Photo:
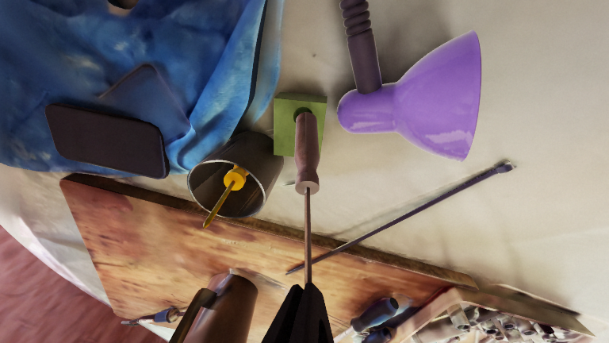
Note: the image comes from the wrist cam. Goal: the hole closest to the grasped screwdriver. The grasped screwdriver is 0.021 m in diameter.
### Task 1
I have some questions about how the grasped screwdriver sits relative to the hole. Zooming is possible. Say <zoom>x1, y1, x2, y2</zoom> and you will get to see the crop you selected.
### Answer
<zoom>250, 90, 350, 190</zoom>
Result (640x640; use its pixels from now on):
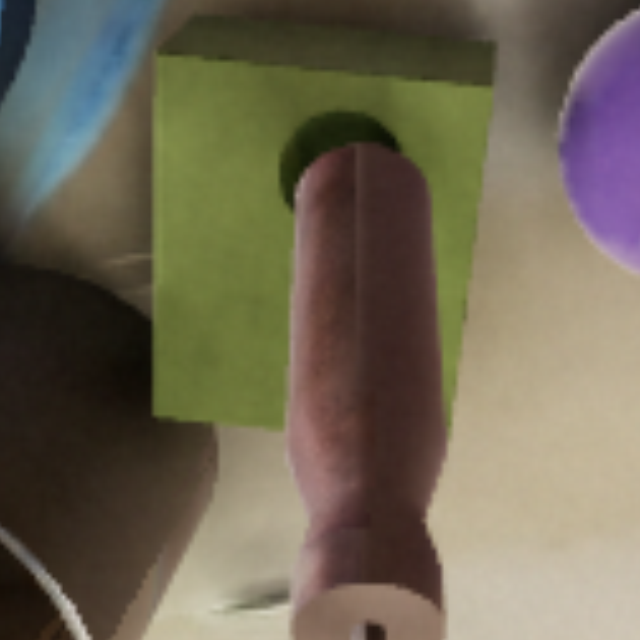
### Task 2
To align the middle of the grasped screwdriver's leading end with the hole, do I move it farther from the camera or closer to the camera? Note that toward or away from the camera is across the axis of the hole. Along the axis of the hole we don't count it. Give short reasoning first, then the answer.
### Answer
Leading end at [363, 187], hole at [343, 176]
Gap along the axis ≈ 12.5 mm
Pushed straight in, it lands at [370, 164]
Its miss has a component of 19.8 px closer to the camera
Scale that way ≈ 5.94 px/mm
Offset = 19.8 / 5.94 = 3.3 mm
So: farther
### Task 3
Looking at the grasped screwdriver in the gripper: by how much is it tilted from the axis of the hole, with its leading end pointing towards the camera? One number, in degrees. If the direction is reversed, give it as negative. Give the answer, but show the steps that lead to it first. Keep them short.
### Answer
Leading end at [363, 187]
50 mm back along its center line: [365, 408]
If it were straight, that would be at [327, 304]
The difference has a component of 94.9 px farther from the camera
At about 7.07 px/mm, that's 94.9 / 7.07 = 13.4 mm
Its rear end leans asin(13.4 / 50) = 16° that way, so its leading end points closer to the camera
So: 16
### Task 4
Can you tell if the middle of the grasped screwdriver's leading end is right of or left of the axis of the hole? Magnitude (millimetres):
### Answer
3.6 mm right
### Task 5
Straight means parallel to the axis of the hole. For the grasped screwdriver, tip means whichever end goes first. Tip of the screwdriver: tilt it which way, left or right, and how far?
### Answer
11° to the right
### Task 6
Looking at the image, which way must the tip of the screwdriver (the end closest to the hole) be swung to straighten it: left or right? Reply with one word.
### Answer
right
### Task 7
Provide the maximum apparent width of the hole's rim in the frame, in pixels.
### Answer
131
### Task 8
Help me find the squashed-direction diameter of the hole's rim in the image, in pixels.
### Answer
126
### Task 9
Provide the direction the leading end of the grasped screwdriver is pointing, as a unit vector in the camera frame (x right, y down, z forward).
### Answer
[0.00, -0.75, 0.66]
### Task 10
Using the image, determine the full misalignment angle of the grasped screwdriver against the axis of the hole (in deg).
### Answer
19
